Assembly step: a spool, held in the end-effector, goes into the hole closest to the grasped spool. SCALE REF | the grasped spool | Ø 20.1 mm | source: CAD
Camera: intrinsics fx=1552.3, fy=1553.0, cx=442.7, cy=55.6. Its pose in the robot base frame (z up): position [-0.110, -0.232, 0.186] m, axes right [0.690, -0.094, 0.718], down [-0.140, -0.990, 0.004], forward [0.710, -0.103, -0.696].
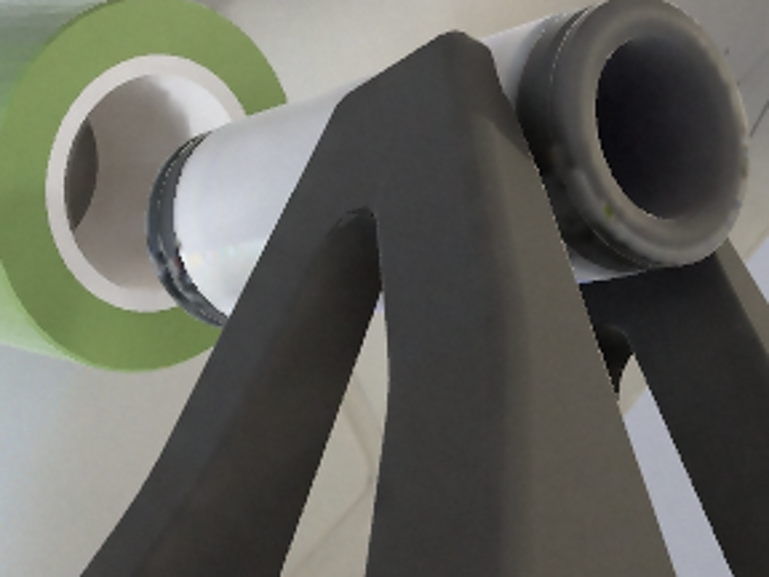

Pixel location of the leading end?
(232, 229)
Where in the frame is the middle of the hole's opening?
(158, 182)
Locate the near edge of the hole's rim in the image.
(64, 170)
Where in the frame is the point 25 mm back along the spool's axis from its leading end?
(388, 191)
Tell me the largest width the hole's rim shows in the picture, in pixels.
219
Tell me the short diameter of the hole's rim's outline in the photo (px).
179
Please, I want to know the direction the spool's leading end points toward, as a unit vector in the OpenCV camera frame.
[-0.64, 0.21, 0.74]
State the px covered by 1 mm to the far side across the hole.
7.9
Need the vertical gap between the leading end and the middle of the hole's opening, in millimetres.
13
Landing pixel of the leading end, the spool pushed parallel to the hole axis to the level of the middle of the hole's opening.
(154, 218)
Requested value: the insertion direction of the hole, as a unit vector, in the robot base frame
[0.00, 0.00, -1.00]
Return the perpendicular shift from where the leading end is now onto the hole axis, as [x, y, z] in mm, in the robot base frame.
[1.0, 3.6, 0.0]
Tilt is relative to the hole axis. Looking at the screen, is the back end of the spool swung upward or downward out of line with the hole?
upward
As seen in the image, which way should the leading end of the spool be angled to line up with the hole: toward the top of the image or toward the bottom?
top
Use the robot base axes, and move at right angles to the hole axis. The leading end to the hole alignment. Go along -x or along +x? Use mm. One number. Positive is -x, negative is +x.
-1
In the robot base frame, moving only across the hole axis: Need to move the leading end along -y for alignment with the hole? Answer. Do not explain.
No
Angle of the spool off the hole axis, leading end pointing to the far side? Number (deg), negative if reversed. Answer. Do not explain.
+7
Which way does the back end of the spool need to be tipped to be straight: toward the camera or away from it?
The back end needs to be tipped away from the camera.
